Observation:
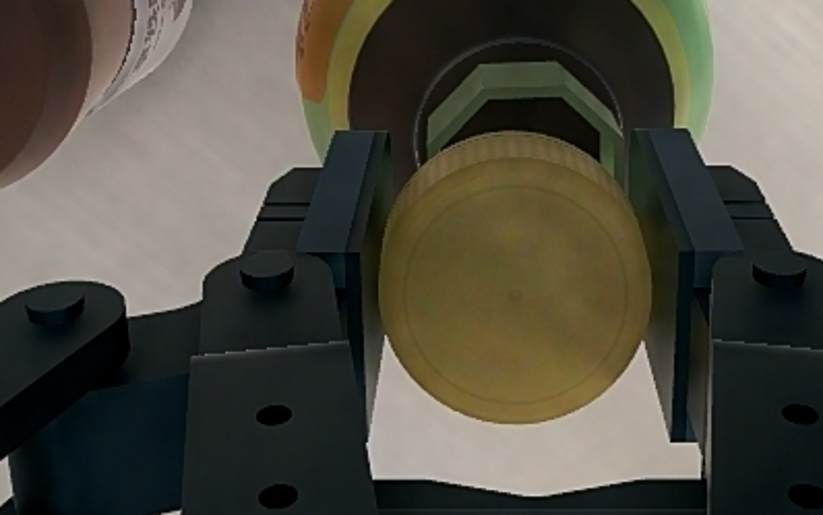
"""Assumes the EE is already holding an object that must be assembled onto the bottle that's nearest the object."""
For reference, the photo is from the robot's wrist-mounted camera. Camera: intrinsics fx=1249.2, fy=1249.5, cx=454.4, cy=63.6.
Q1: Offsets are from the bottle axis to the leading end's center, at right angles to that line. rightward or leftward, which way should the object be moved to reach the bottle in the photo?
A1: rightward
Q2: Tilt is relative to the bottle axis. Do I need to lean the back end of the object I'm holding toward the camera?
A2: No.
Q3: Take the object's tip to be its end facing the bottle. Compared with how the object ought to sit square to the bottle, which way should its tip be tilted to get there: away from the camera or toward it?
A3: Toward it
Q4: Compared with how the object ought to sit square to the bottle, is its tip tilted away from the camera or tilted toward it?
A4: Away from the camera
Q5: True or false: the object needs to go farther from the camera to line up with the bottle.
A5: False
